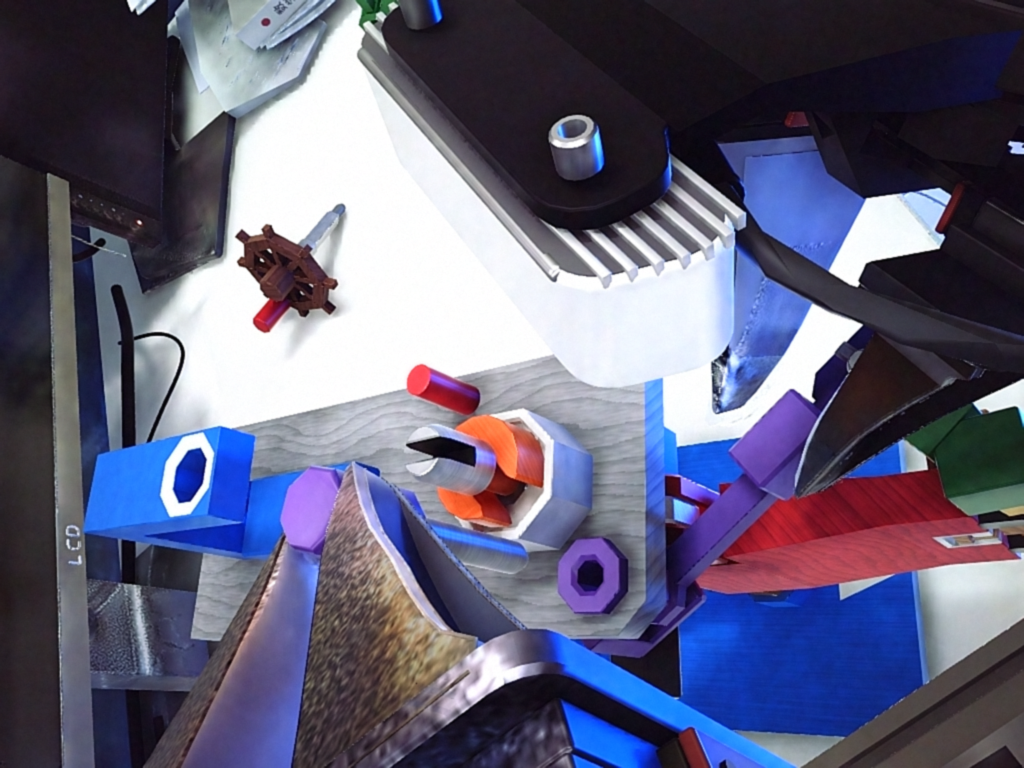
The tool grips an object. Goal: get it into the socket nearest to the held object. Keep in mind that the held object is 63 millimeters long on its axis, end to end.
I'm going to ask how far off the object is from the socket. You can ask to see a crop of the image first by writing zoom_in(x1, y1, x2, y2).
zoom_in(390, 420, 630, 660)
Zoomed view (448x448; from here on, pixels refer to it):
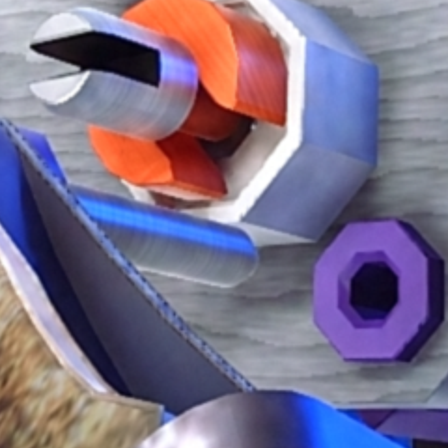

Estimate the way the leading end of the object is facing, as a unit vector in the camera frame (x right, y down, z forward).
[0.56, 0.29, 0.78]

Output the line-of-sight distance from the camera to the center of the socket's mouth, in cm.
22.5 cm

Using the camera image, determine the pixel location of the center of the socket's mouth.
[369, 289]

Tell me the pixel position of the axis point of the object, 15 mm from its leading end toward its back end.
[170, 242]

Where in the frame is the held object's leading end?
[245, 260]

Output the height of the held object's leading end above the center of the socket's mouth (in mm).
30

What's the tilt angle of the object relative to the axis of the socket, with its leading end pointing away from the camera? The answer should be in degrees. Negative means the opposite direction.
4

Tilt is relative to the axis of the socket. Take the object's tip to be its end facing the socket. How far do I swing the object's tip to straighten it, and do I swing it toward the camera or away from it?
4°, toward the camera

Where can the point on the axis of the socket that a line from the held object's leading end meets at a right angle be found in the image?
[230, 257]

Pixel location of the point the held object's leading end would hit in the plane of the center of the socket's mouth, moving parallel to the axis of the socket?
[383, 292]

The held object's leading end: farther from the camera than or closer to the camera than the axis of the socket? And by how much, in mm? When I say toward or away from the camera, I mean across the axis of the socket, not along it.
2 mm closer

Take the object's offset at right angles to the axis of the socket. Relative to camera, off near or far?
Near

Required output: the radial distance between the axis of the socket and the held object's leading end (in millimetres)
2
